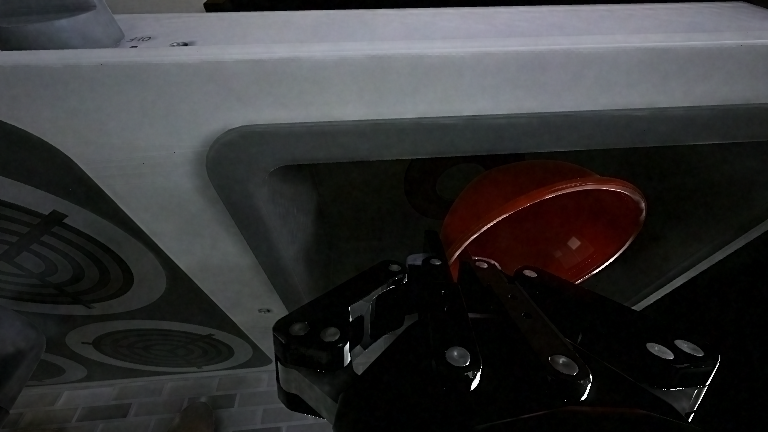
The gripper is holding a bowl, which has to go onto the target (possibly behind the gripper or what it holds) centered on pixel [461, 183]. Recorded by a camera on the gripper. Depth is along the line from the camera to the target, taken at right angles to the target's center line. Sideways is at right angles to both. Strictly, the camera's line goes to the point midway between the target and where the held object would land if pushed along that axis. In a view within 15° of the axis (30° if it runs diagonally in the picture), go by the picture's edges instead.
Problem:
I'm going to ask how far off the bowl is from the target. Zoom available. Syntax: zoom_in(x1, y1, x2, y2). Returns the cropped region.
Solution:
zoom_in(390, 60, 630, 300)
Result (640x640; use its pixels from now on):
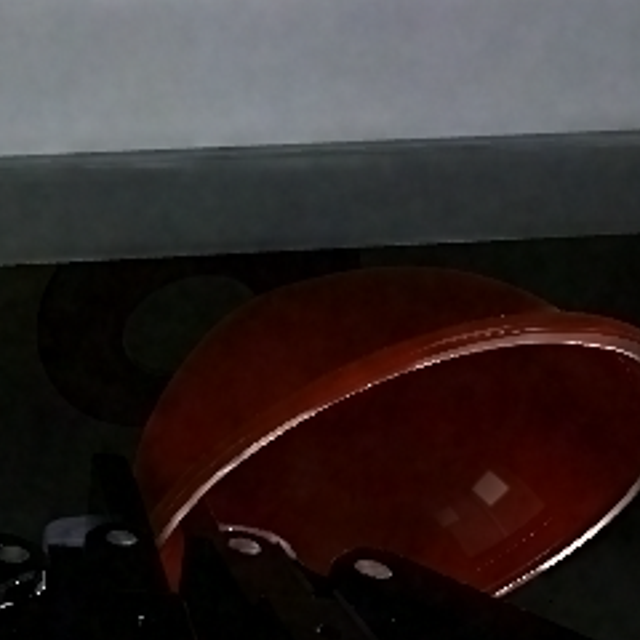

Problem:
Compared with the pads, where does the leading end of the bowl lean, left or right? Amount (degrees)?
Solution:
Left, 12°

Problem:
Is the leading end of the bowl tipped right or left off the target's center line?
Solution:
Left

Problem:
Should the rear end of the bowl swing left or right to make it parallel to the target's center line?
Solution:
Left
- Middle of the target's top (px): (190,329)
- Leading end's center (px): (279,363)
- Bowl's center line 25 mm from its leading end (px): (327,436)
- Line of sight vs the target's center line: 46°
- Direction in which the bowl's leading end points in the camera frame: [-0.17, -0.71, 0.69]

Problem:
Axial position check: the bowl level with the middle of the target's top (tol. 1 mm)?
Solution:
No
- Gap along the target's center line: 20.2 mm
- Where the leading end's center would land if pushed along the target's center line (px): (254,309)
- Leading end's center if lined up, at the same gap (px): (211,383)
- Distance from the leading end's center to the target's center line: 17.1 mm
